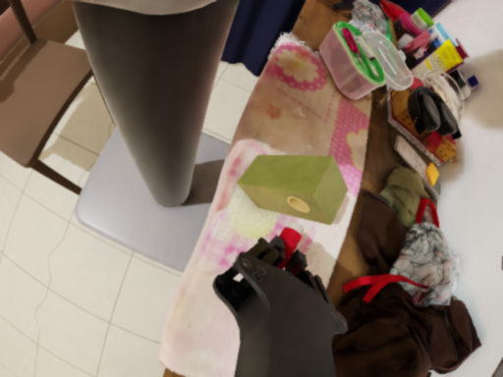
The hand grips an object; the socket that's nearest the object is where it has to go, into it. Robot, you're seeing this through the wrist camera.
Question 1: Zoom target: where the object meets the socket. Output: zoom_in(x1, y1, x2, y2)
zoom_in(250, 170, 350, 270)
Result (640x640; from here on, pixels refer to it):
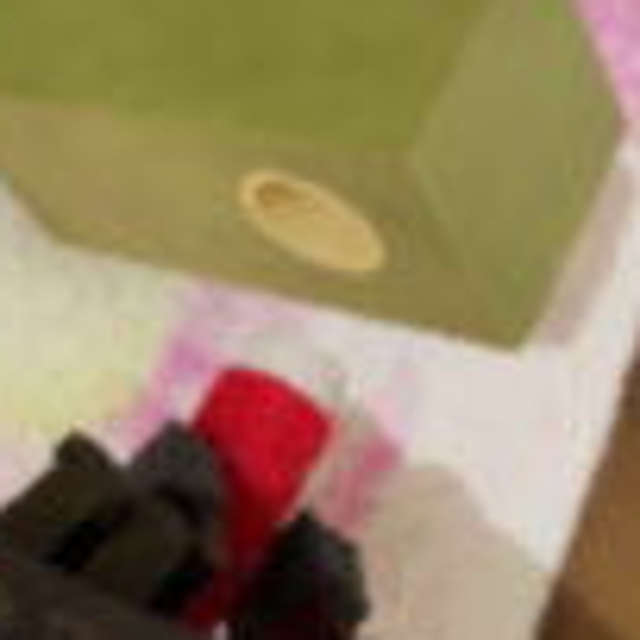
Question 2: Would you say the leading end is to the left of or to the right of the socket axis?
right
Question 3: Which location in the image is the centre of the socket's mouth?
(311, 223)
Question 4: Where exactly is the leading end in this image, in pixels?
(302, 357)
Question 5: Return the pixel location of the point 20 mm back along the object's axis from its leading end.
(231, 477)
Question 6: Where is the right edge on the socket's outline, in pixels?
(369, 257)
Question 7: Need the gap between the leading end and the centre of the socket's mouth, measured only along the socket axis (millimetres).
16.2 mm
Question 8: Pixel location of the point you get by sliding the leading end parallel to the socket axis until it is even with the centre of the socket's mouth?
(355, 264)
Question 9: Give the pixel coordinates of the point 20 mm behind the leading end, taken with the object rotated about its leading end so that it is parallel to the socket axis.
(230, 477)
